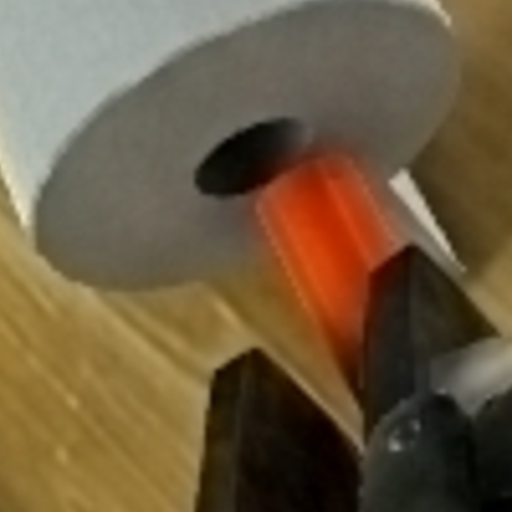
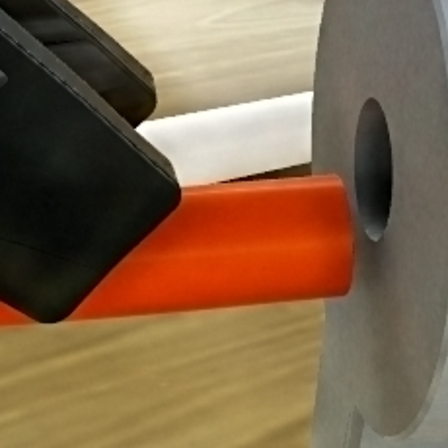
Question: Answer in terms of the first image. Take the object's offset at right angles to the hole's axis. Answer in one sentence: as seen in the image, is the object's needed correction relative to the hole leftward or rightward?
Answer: Its needed correction is leftward.
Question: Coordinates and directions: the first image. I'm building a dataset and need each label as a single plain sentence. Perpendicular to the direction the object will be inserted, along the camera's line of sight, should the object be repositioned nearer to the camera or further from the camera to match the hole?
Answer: It should be repositioned nearer to the camera.
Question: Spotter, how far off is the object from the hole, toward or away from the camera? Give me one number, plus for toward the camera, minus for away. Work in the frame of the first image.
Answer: -6.6 mm
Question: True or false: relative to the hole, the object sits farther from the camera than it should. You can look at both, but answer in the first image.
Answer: True
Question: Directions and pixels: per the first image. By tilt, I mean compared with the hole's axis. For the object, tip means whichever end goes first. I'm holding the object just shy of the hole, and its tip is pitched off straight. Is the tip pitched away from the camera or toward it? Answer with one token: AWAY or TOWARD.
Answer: TOWARD
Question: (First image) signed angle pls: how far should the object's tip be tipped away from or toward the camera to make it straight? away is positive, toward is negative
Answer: +4°
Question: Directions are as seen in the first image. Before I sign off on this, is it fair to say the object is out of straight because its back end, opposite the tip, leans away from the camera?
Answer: Yes
